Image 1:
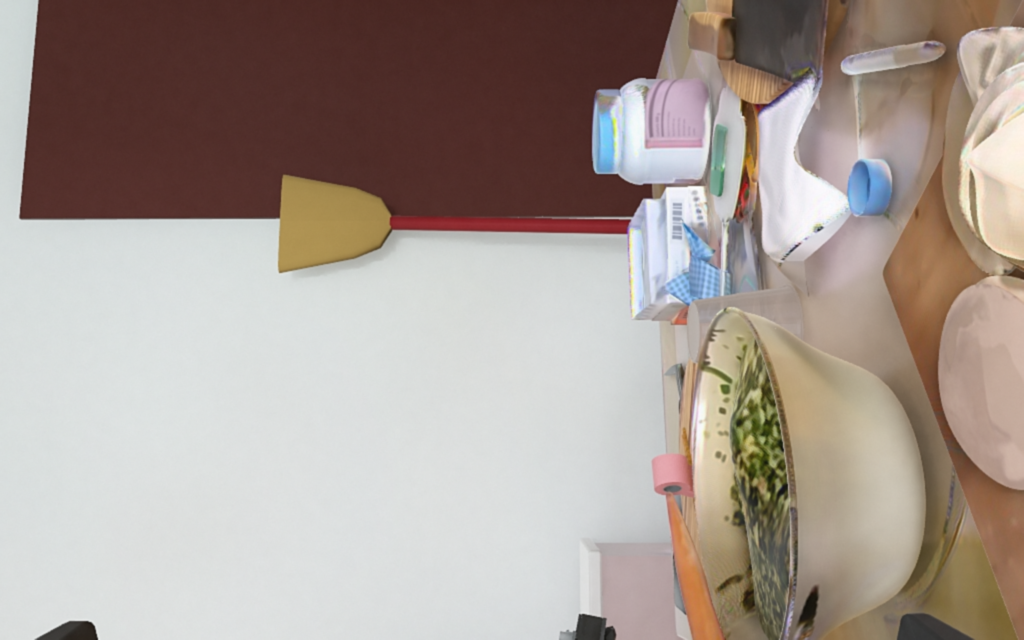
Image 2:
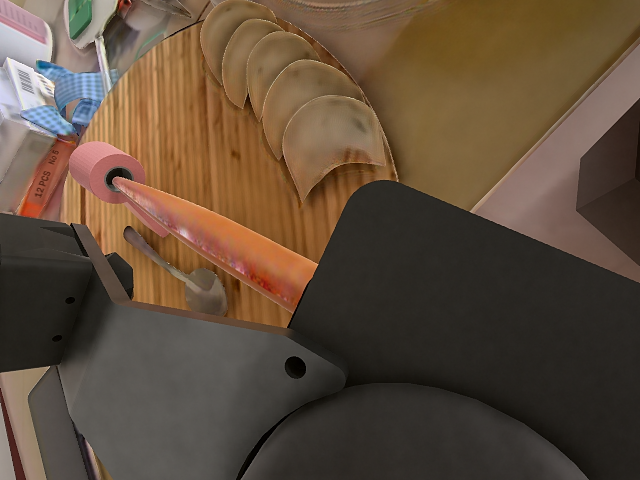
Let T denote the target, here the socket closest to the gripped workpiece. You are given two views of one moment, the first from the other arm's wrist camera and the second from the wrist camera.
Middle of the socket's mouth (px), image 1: (672, 488)
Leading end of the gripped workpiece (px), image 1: (668, 492)
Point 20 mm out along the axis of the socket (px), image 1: (674, 509)
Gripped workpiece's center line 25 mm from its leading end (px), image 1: (675, 517)
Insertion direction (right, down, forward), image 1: [0.00, -0.83, 0.55]
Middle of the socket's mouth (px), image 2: (119, 179)
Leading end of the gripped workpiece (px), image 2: (115, 180)
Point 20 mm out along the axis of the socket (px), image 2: (135, 190)
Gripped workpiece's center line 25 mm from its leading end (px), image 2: (142, 195)
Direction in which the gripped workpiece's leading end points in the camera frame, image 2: [-0.85, -0.43, 0.30]
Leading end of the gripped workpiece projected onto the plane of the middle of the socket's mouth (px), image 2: (112, 178)
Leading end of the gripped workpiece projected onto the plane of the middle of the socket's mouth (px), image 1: (668, 489)
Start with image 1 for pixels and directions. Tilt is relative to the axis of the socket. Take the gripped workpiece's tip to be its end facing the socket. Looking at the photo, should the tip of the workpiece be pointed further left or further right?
It should be pointed further right.
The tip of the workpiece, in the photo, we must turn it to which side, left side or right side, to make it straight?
right
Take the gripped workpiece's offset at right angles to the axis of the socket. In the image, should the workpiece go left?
No
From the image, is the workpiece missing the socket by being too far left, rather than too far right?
Yes
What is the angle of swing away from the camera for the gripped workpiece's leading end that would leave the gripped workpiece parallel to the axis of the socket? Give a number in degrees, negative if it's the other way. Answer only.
2.6
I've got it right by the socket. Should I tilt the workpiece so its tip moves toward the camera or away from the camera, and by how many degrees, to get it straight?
Tip away from the camera, 2.6°
